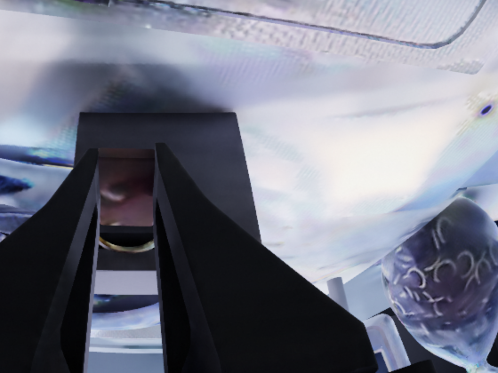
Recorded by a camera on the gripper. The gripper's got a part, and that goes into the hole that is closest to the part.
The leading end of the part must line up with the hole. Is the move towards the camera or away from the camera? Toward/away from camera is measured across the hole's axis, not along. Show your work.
Leading end at (127, 252), hole at (126, 241)
Gap along the axis ≈ 0.3 mm
Pushed straight in, it lands at (127, 252)
Its miss has a component of 11.6 px towards the camera
Scale that way ≈ 2.64 px/mm
Offset = 11.6 / 2.64 = 4.4 mm
Final answer: Away
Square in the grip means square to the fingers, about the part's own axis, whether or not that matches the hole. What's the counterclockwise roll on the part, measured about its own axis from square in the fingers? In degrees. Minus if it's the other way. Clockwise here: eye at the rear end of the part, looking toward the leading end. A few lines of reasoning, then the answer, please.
Across its leading end, its midline runs from (110, 251) to (144, 252)
Square in the fingers, that would run from (110, 252) to (144, 252)
So it's rolled about 2° clockwise
Final answer: -2
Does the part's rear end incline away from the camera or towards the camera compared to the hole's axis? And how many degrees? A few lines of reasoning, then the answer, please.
If it were straight, the part would be seen about 22° from end-on
It's seen about 33° from end-on
Its rear end leans 33 - 22 = 11° away from the camera, so its leading end points towards the camera
Final answer: Away, 11°
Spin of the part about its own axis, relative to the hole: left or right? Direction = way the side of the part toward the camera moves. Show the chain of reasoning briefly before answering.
Across its leading end, its midline runs from (110, 251) to (144, 252)
Matched to the hole, that would run from (110, 252) to (144, 252)
So it's rolled about 2° left
Final answer: Left
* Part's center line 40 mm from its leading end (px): (126, 171)
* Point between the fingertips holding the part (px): (126, 163)
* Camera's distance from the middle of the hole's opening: 14.8 cm
